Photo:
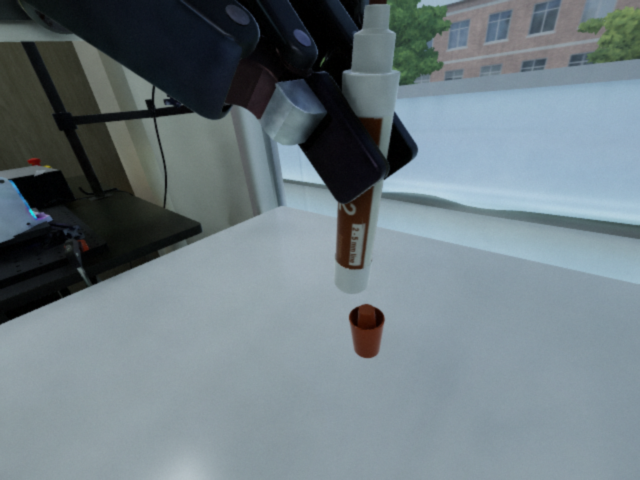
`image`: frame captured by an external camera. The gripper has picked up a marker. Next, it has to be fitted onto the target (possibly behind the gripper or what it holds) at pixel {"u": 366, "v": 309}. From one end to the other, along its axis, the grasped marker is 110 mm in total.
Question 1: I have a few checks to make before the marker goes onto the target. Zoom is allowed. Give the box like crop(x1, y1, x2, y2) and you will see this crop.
crop(290, 220, 420, 350)
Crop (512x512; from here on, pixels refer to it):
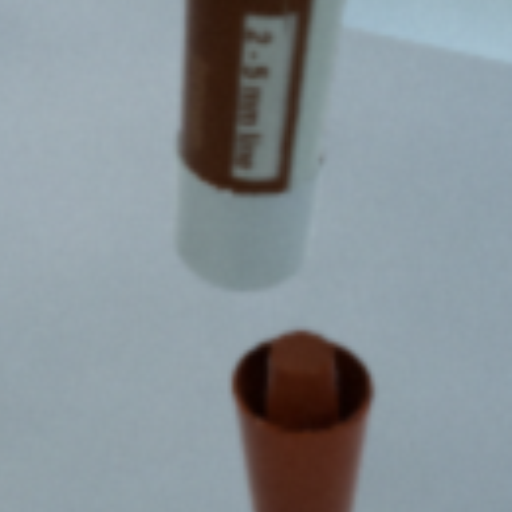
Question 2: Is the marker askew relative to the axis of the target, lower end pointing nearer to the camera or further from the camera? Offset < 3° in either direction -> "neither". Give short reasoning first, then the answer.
Lower end at x=240, y=242
30 mm back along its center line: x=257, y=55
If it were straight, that would be at x=232, y=31
The difference has a component of 19.9 px nearer to the camera
At about 3.8 px/mm, that's 19.9 / 3.8 = 5.2 mm
Its back end leans asin(5.2 / 30) = 10° that way, so its lower end points further from the camera
So: further
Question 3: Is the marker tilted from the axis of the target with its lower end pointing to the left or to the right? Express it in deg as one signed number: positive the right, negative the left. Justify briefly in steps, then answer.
Lower end at x=240, y=242
30 mm back along its center line: x=257, y=55
If it were straight, that would be at x=232, y=31
The difference has a component of 24.6 px to the right
At about 8.85 px/mm, that's 24.6 / 8.85 = 2.8 mm
Its back end leans asin(2.8 / 30) = 5° that way, so its lower end points to the left
So: -5
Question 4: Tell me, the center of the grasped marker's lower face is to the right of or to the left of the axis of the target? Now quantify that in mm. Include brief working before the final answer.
Lower end at x=240, y=242, target at x=301, y=351
Gap along the axis ≈ 15.8 mm
Pushed straight on, it lands at x=244, y=337
Its miss has a component of 56.9 px to the left
Scale that way ≈ 7.53 px/mm
Offset = 56.9 / 7.53 = 7.6 mm
So: left, 7.6 mm
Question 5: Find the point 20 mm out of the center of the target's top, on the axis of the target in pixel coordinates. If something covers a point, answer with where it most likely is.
x=300, y=227
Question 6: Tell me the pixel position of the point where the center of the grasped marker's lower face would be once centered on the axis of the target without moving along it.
x=301, y=254
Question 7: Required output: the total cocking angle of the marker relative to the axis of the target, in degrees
11°
